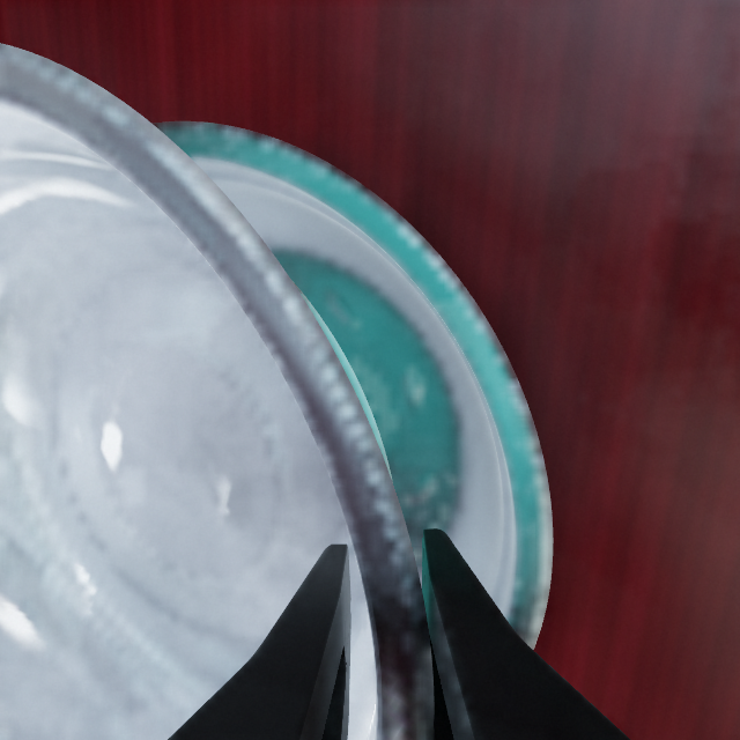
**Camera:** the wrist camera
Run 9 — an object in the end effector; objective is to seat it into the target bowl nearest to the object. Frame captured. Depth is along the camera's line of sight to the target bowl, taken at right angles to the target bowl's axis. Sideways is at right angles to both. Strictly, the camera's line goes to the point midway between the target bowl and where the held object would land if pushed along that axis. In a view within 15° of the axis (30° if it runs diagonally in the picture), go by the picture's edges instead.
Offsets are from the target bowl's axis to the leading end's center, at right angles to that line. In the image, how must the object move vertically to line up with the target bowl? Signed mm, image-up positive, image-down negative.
-8.7 mm
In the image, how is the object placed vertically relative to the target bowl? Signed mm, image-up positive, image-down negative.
+8.7 mm
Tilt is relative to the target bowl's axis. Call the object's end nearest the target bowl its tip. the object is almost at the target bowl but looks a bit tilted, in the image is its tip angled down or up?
its tip is angled down.
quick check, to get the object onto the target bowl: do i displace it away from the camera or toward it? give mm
away from the camera, 13.4 mm
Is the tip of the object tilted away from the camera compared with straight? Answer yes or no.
no
